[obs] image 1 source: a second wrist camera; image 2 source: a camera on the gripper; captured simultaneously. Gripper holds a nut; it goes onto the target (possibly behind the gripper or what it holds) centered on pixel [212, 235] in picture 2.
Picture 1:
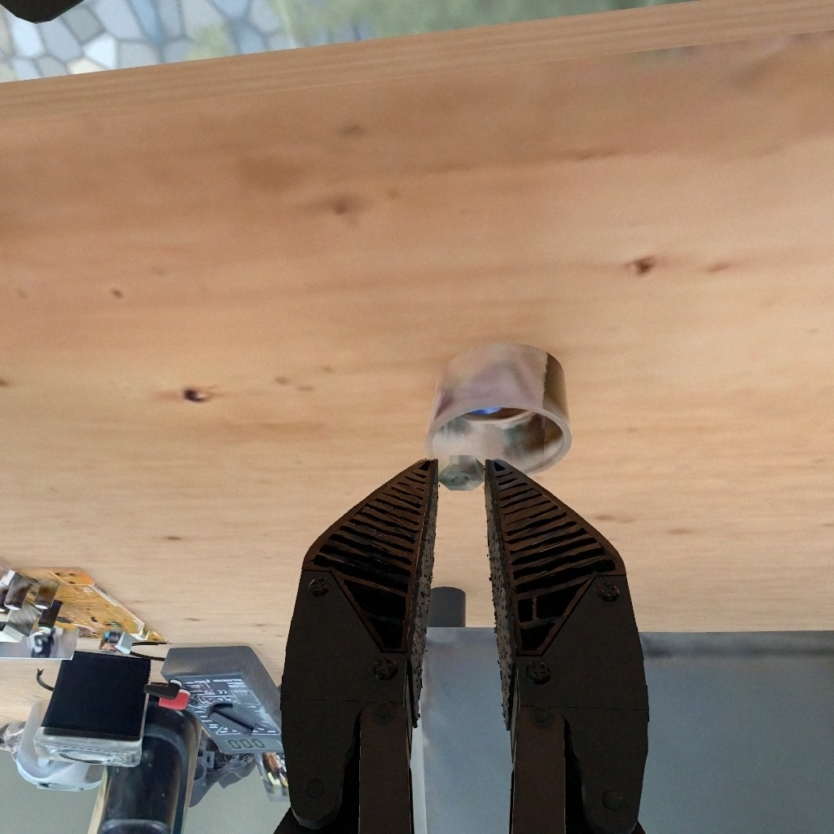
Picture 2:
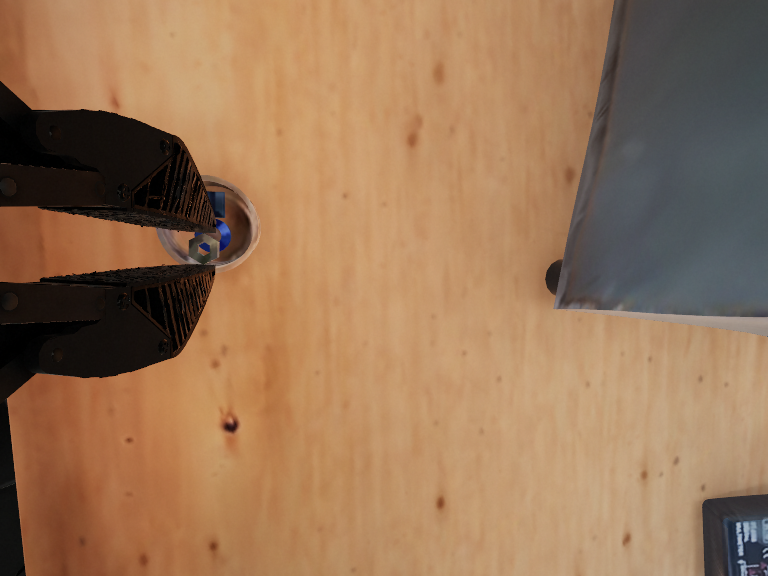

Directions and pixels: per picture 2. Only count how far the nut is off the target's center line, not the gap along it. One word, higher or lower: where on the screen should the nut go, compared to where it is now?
higher
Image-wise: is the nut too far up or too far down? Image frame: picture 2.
Too far down
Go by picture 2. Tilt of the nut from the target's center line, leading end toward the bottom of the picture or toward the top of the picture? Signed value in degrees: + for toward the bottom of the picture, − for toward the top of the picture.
0
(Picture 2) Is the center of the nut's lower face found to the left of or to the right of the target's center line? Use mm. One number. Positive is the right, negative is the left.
0.5
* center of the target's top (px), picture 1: (481, 399)
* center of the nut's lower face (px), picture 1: (461, 465)
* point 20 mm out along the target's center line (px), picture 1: (482, 455)
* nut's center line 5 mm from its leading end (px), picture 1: (461, 480)
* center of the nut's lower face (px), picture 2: (205, 248)
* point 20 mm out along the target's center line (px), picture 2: (204, 234)
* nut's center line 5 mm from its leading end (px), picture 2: (203, 248)
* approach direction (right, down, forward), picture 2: [-0.20, -0.09, 0.98]
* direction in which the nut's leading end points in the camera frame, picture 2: [-0.19, -0.08, 0.98]
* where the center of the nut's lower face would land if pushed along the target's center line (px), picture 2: (213, 248)
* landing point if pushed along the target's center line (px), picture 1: (461, 400)
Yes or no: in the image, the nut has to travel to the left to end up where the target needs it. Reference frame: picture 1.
No
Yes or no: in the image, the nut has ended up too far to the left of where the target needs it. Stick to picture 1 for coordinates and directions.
Yes
